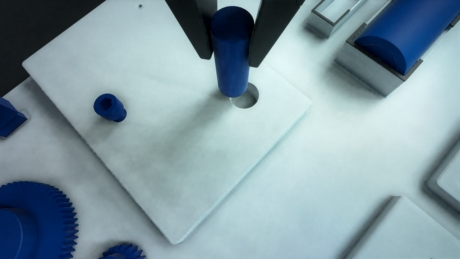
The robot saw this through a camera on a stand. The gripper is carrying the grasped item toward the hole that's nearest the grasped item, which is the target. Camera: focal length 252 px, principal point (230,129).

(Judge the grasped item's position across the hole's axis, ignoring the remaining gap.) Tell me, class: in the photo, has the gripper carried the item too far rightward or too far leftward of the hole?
It has carried it too far leftward.
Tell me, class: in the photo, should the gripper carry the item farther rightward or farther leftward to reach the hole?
It should carry it farther rightward.
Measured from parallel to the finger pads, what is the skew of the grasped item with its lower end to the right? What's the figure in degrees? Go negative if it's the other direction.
-1
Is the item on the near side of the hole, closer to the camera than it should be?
No
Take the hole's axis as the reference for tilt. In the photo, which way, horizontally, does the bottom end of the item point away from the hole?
Left
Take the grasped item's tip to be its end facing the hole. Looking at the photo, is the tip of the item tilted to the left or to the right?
To the left.
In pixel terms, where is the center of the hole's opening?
(244,94)
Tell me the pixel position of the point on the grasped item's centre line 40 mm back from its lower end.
(232,39)
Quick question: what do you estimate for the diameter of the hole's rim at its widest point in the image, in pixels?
29 px
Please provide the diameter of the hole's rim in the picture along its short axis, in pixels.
26 px
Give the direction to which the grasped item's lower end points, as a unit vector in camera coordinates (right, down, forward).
[0.02, 0.28, 0.96]
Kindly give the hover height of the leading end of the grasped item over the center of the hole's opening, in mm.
8.0 mm
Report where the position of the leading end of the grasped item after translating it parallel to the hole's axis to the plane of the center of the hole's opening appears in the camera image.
(233,91)
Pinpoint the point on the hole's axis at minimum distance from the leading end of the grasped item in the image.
(244,88)
